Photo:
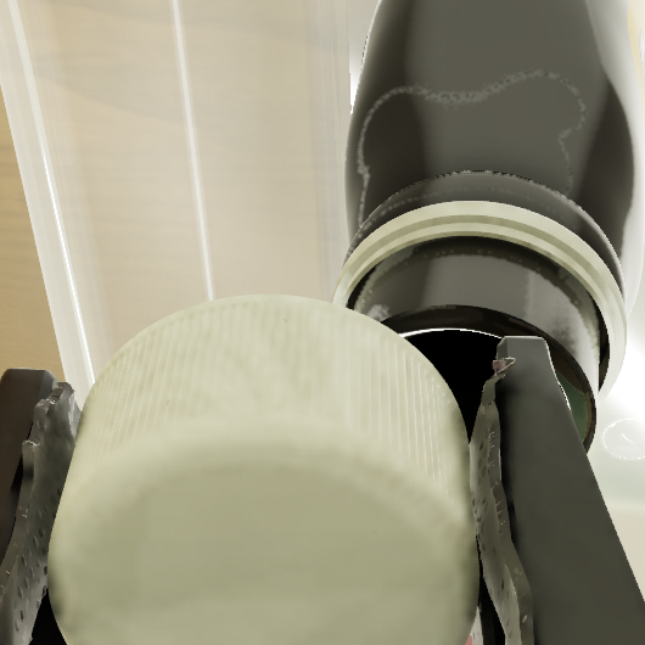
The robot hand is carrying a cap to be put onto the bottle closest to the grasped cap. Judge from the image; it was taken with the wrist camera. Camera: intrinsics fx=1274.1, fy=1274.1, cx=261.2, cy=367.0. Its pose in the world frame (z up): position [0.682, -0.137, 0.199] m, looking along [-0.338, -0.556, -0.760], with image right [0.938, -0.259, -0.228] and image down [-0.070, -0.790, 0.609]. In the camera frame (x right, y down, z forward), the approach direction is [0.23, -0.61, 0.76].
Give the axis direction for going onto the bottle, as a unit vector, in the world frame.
[0.00, 0.00, -1.00]
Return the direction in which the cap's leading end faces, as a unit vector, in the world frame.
[-0.20, -0.06, -0.98]
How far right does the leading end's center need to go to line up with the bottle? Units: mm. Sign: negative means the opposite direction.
14
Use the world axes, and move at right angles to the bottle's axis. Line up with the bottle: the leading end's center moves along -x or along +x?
+x
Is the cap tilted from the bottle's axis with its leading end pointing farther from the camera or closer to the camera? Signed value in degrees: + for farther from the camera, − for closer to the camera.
7.4
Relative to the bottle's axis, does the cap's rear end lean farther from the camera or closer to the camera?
closer
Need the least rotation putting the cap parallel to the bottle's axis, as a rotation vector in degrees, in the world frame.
[3, -11, 0]
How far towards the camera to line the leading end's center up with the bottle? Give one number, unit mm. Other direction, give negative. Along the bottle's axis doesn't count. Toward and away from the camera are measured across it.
-9
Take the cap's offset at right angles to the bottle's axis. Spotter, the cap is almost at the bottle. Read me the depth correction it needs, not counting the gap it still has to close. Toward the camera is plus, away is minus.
-9 mm
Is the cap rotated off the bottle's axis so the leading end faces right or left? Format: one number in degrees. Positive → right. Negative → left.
-9.2
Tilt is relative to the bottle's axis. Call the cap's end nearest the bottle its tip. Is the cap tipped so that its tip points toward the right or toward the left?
Its tip points toward the left.
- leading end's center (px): (271,462)
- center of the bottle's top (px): (459,417)
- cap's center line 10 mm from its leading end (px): (265,549)
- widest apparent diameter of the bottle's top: 269 px
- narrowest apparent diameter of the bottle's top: 202 px
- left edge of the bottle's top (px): (330,385)
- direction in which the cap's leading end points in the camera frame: [0.05, -0.54, 0.84]
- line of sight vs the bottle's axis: 40.4 degrees
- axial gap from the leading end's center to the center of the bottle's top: 21 mm
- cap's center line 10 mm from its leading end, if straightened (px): (239,558)
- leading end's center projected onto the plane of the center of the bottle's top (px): (324,303)
